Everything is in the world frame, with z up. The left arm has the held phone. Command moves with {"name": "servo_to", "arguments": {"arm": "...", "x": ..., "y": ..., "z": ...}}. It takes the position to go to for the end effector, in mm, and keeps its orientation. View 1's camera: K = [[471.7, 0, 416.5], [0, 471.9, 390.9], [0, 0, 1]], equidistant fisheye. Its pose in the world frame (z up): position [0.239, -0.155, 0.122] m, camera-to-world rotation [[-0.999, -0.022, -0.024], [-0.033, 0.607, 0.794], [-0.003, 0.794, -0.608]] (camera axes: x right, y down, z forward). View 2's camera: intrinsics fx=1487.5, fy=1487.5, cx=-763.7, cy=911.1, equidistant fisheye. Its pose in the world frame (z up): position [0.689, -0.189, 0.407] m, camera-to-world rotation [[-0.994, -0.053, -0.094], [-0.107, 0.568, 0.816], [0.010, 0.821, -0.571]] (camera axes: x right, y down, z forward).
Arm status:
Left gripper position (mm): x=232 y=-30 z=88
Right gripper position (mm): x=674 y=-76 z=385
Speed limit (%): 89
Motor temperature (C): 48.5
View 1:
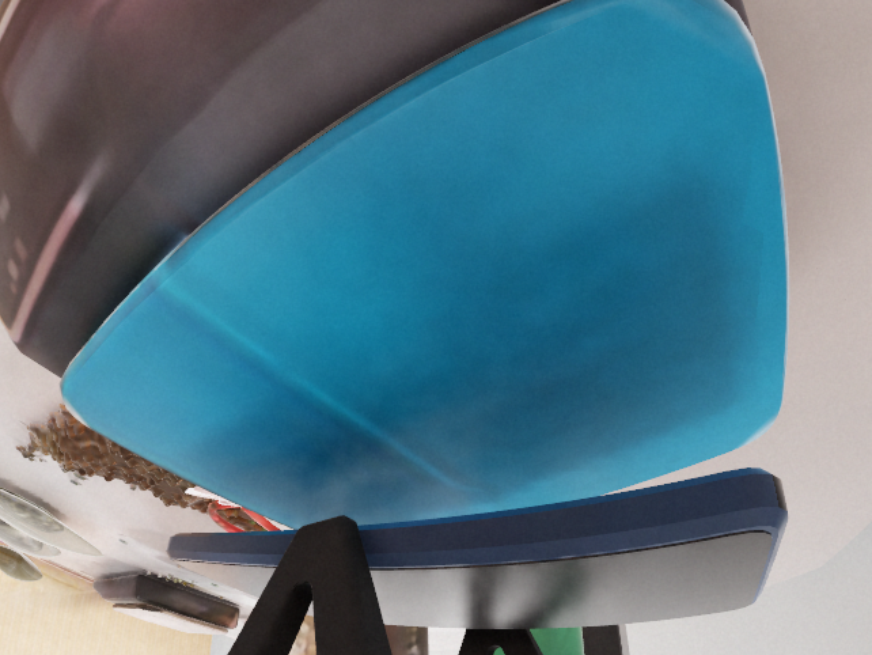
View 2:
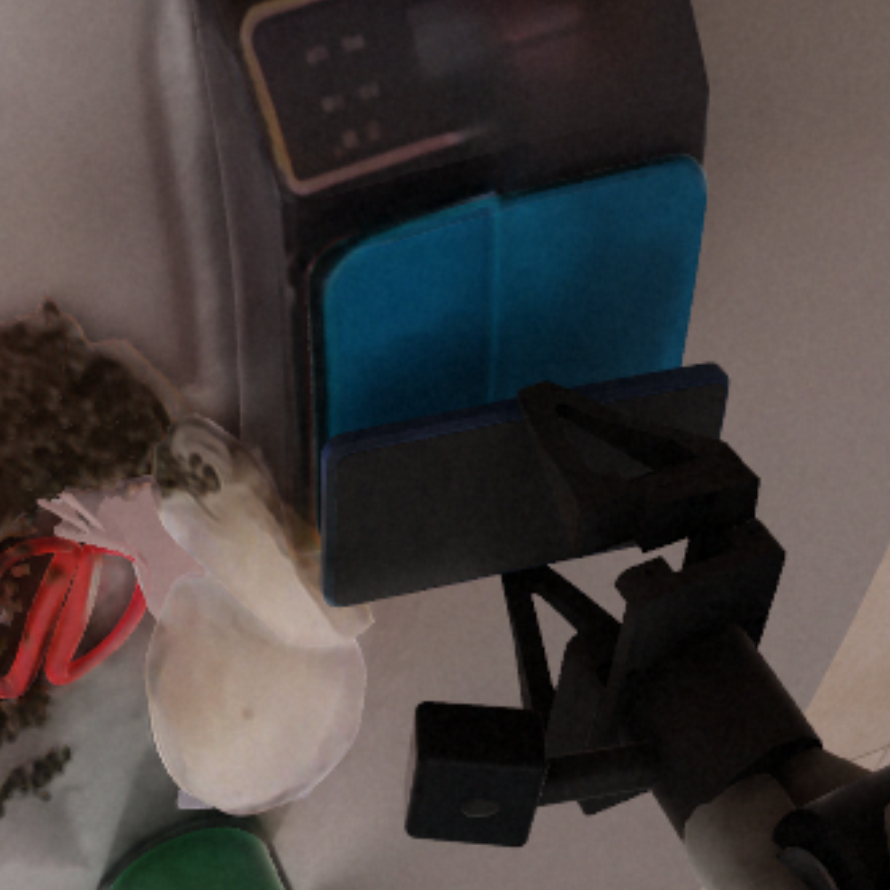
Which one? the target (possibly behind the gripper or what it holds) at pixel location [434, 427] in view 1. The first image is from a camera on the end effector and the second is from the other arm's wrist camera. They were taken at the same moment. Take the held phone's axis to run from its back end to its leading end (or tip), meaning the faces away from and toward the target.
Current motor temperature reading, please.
48.5 C
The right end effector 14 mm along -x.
{"name": "servo_to", "arguments": {"arm": "right", "x": 660, "y": -76, "z": 385}}
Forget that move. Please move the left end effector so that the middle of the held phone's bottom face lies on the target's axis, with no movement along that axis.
{"name": "servo_to", "arguments": {"arm": "left", "x": 232, "y": -58, "z": 88}}
